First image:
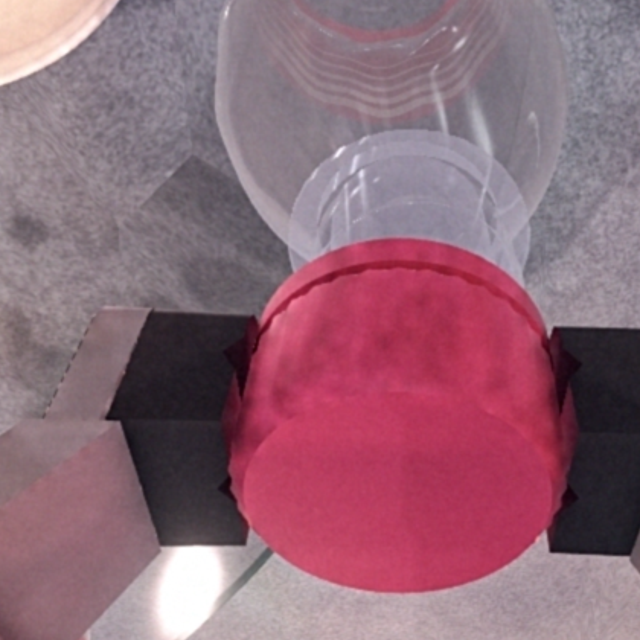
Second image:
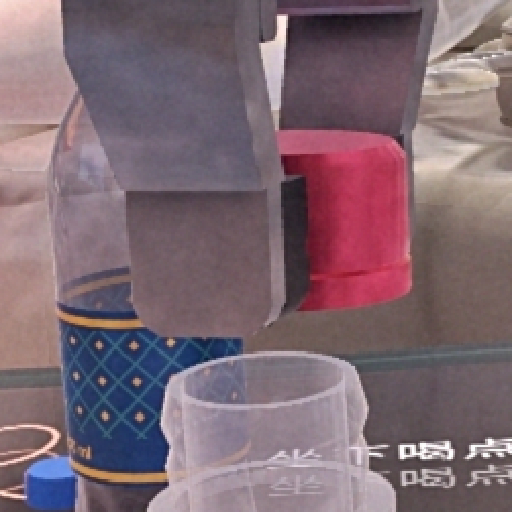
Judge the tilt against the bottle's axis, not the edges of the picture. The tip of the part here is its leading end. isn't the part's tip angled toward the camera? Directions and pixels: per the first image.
no
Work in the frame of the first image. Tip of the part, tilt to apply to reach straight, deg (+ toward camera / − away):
2°
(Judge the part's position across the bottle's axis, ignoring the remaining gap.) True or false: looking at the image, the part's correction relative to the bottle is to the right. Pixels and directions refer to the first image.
True
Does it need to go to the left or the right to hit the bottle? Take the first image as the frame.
right
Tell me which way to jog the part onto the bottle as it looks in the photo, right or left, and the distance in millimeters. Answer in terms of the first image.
Right, 2 millimeters
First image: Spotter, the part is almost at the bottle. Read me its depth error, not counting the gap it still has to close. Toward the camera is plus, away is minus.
+4 mm
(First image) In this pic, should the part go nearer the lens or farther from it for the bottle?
Farther
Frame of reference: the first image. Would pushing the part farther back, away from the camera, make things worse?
No
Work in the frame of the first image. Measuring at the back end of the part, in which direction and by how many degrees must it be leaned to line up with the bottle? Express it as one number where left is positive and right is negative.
-4°
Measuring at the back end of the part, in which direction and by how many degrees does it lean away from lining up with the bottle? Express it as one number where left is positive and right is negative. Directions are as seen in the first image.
+4°
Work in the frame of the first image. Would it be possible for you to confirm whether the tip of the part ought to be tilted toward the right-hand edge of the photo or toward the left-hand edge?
It ought to be tilted toward the left-hand edge.
